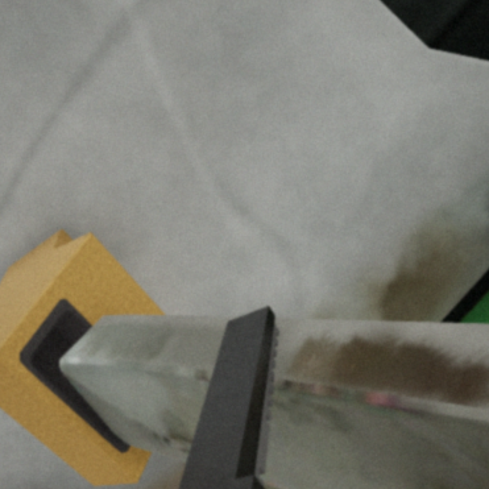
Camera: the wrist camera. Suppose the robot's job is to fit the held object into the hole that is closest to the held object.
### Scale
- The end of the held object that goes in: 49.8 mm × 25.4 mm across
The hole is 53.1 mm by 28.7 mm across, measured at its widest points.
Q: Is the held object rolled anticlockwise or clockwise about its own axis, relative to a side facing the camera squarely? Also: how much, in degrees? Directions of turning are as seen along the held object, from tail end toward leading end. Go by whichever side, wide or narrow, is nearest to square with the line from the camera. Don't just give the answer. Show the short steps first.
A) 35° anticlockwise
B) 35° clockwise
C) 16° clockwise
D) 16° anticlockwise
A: Across its leading end, its midline runs from (87, 404) to (130, 357)
Square to the camera, that would run from (102, 412) to (117, 348)
So it's rolled about 35° clockwise
Final answer: B
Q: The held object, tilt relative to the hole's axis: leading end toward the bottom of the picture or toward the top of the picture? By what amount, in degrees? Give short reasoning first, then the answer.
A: Leading end at (109, 380)
50 mm back along its center line: (189, 394)
If it were straight, that would be at (202, 358)
The difference has a component of 31.4 px toward the bottom of the picture
At about 2.98 px/mm, that's 31.4 / 2.98 = 10.5 mm
Its tail end leans asin(10.5 / 50) = 12° that way, so its leading end points toward the top of the picture
Final answer: Up, 12°
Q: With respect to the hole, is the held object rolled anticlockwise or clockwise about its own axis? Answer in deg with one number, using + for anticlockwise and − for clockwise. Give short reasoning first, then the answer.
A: Across its leading end, its midline runs from (87, 404) to (130, 357)
Matched to the hole, that would run from (89, 406) to (129, 355)
So it's rolled about 5° clockwise
Final answer: -5
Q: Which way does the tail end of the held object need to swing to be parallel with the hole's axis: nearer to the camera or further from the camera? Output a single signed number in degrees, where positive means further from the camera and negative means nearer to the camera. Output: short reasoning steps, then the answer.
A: Leading end at (109, 380)
50 mm back along its center line: (189, 394)
If it were straight, that would be at (202, 358)
The difference has a component of 16.2 px nearer to the camera
At about 2.01 px/mm, that's 16.2 / 2.01 = 8.1 mm
Its tail end leans asin(8.1 / 50) = 9° that way, so its leading end points further from the camera
Final answer: 9
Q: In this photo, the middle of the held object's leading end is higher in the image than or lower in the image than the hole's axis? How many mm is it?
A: Lower, 2.7 mm
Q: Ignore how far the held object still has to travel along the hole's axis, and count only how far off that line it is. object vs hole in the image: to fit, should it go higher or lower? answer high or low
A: high
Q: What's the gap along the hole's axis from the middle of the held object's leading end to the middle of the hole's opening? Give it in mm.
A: 8.2 mm
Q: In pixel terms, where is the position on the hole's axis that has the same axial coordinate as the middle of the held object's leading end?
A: (107, 373)
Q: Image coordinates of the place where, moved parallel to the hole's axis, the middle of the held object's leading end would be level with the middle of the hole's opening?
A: (97, 383)
